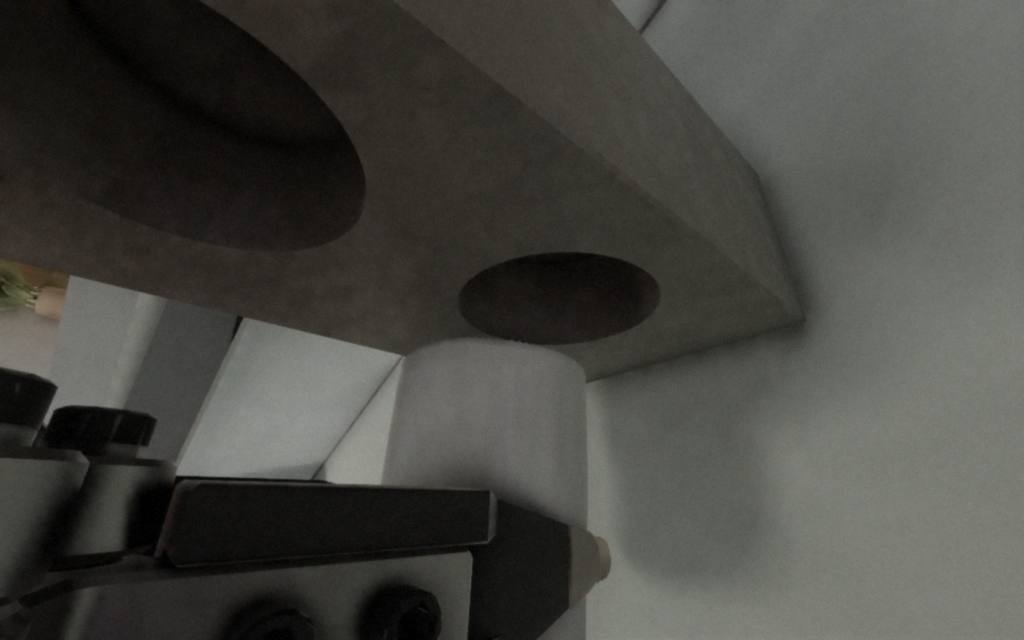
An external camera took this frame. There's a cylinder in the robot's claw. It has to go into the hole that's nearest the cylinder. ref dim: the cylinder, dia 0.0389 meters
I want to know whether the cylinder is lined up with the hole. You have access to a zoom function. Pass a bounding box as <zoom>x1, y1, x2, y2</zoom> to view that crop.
<zoom>270, 130, 780, 640</zoom>
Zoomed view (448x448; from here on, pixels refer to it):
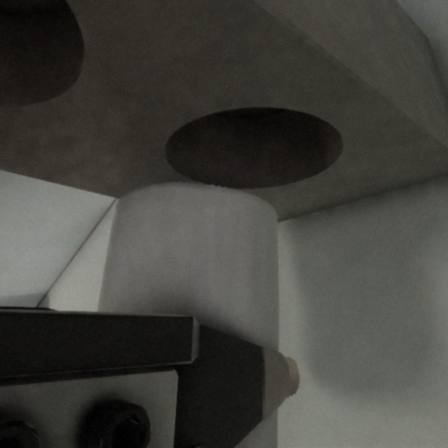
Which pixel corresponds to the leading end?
(197, 206)
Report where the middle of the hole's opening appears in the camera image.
(252, 156)
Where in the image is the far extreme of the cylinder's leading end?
(202, 224)
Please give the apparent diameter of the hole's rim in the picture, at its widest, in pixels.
179 px
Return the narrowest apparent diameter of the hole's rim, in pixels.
81 px
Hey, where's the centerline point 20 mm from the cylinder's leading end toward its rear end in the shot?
(191, 293)
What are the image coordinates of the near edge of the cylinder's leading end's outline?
(190, 178)
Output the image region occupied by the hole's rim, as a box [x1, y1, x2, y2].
[164, 107, 343, 188]
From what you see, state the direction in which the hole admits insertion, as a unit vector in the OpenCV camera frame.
[0.00, -0.91, 0.42]
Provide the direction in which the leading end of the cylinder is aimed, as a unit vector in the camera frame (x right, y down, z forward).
[0.06, -0.92, 0.38]
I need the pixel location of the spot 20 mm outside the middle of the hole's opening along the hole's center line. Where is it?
(257, 245)
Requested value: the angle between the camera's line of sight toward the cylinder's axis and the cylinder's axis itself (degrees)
74°
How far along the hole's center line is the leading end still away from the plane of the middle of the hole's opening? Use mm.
7.9 mm
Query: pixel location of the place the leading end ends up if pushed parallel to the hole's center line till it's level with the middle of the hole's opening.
(198, 176)
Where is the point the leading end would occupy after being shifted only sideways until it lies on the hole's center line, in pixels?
(254, 189)
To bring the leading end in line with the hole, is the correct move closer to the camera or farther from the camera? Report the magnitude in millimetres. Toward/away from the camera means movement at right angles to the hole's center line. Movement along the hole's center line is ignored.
closer, 10.3 mm
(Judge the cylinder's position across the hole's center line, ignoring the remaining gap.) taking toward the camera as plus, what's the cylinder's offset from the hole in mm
-10.3 mm
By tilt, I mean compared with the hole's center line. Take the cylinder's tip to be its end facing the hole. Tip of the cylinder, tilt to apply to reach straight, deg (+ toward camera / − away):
-2°
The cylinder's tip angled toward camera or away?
toward
